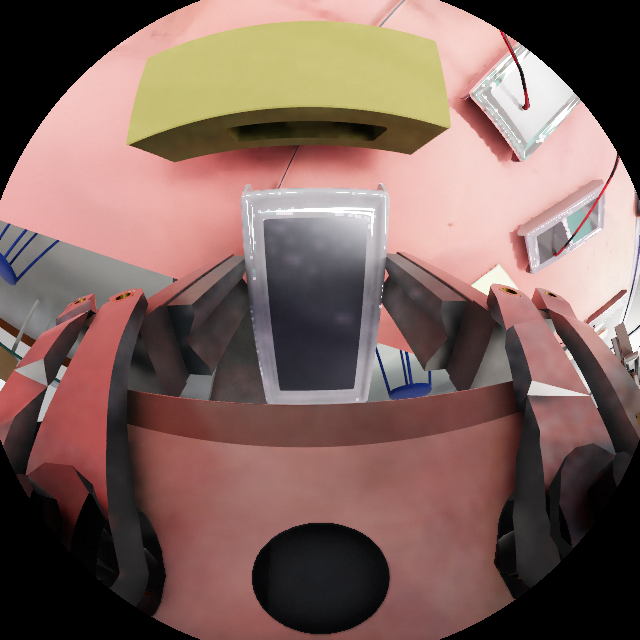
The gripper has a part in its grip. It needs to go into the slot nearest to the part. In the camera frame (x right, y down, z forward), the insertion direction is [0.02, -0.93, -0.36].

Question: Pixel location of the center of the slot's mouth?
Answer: (304, 129)
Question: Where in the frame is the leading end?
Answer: (315, 180)
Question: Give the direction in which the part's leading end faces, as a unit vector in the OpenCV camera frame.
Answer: [0.00, -0.89, -0.45]
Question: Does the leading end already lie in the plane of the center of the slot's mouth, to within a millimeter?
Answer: No
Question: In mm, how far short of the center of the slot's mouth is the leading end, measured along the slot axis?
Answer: 20 mm
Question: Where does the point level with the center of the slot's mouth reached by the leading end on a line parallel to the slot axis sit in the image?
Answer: (316, 137)
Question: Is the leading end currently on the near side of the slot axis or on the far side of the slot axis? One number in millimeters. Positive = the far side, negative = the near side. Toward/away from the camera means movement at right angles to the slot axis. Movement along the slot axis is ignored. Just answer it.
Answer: 8
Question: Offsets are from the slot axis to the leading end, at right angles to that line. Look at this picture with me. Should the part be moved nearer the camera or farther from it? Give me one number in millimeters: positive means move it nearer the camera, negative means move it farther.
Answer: +8 mm
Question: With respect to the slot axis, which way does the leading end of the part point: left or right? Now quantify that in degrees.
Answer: Left, 1°
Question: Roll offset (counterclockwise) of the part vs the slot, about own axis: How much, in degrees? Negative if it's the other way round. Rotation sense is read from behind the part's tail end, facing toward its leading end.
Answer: -1
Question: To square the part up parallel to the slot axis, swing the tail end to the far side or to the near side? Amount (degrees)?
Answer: Near side, 6°
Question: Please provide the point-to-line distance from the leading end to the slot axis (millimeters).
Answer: 9 mm
